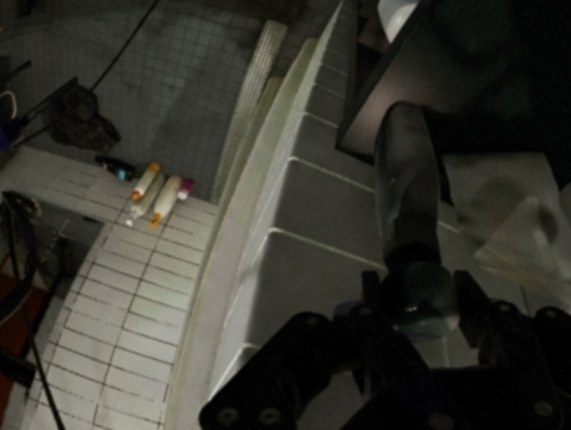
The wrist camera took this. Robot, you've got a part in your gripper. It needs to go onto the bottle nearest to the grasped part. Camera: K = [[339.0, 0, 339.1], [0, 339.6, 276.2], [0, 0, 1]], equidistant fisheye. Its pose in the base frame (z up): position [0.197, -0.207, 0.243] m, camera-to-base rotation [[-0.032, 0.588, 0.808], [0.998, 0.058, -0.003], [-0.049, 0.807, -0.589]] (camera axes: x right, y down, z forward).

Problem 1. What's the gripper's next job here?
Swing the part's back end 3.0° left, pivoting on its leading end. Shift the part 4.1 mm away from the camera. Then slide it straight on.
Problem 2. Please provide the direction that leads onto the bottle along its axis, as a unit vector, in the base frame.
[0.00, 0.00, -1.00]
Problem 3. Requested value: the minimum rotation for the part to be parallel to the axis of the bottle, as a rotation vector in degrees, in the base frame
[3, 1, 0]
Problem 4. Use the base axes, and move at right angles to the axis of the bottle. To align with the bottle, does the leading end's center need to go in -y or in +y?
+y
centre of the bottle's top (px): (413, 261)
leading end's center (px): (416, 283)
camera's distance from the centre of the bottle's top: 17.7 cm
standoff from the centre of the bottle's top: 16.7 mm
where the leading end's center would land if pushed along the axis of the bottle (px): (413, 256)
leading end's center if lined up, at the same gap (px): (416, 288)
